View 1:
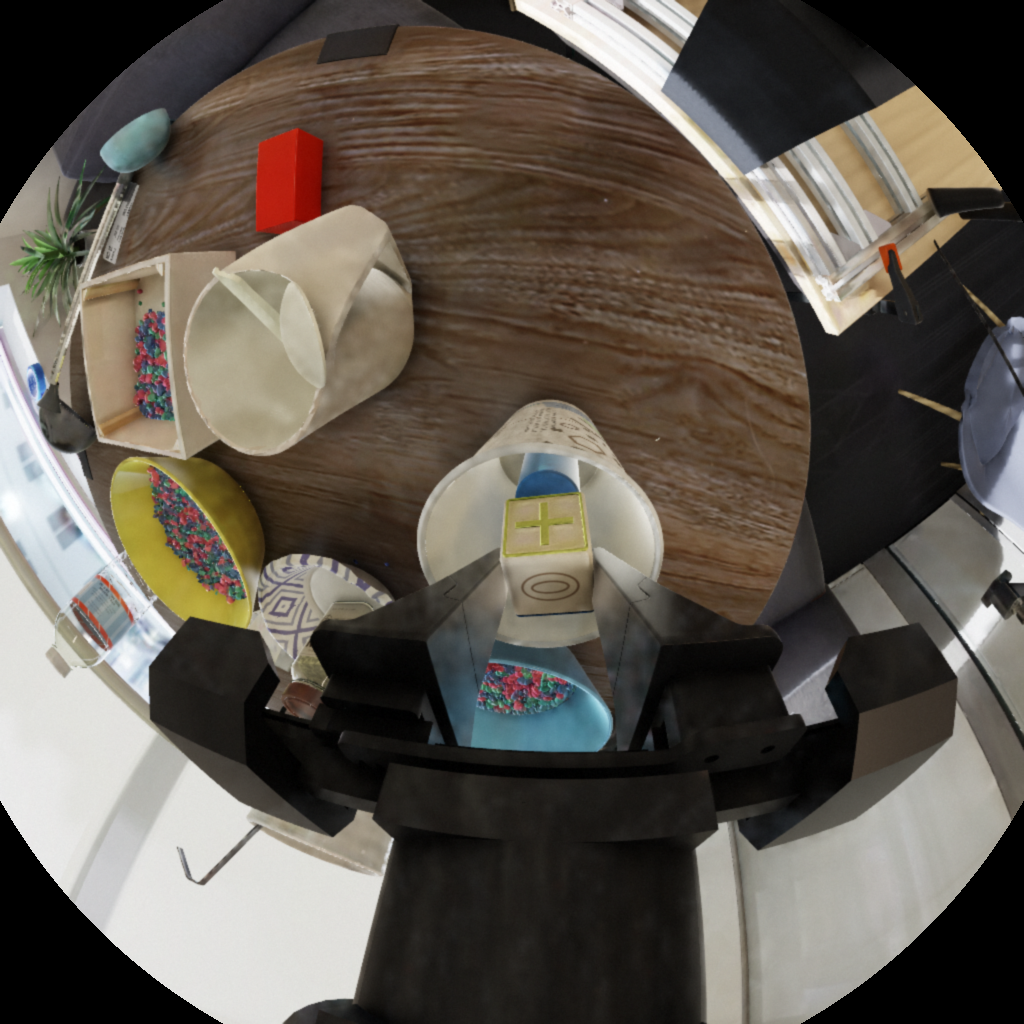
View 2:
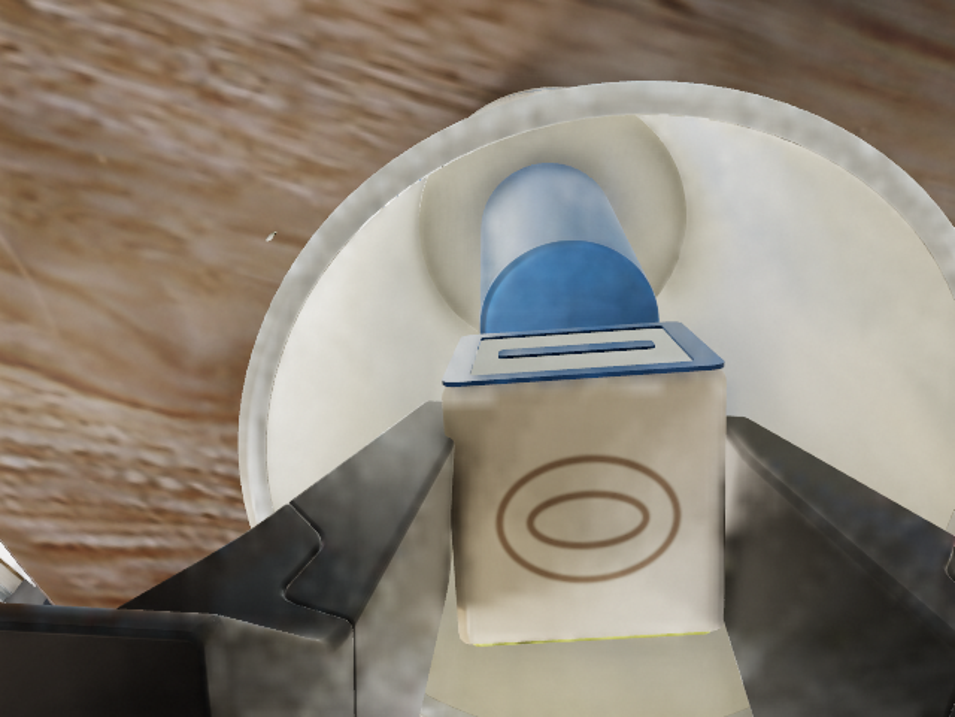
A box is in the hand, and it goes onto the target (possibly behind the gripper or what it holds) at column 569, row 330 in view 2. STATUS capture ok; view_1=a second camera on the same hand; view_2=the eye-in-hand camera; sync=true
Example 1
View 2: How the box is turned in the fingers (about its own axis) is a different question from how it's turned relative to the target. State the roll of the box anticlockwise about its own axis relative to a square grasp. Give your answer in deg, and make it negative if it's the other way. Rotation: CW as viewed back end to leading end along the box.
6

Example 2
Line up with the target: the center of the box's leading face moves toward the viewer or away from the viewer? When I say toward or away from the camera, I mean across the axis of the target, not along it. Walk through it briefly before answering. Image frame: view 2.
View 2: leading end at [573, 436], target at [569, 330]
View 1: leading end at [548, 525], target at [547, 500]
Let g be the gap along the axis, d the offset away from view 2's camera, and s the offset to the right in view 2
s ≈ -2.7 mm
In view 2 it looks 14.3 mm out along the axis: 0.38 g + 0.92 d + 0.02 s = 14.3
In view 1 it looks 9.2 mm out along the axis: 0.47 g - 0.82 d + 0.31 s = 9.2
Solving: g = 28.2 mm, d = 3.9 mm
So: toward

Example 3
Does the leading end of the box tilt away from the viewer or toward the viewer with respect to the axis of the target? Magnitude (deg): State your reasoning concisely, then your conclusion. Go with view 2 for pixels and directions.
If it were straight, the box would be seen about 29° from end-on
It's seen about 20° from end-on
Its back end leans 29 - 20 = 9° toward the viewer, so its leading end points away from the viewer
So: away, 9°
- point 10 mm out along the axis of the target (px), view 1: [547, 512]
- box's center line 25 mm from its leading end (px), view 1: [547, 574]
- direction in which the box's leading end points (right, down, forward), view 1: [0.08, -0.63, 0.77]
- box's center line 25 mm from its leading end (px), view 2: [592, 511]
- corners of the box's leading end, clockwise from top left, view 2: [460, 331], [679, 319], [680, 536], [474, 545]
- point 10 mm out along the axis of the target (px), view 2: [575, 354]
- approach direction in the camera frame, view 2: [0.01, -0.40, 0.92]
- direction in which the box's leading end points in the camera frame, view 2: [0.02, -0.24, 0.97]
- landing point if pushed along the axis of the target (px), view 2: [558, 355]
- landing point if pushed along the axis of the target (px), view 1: [551, 491]
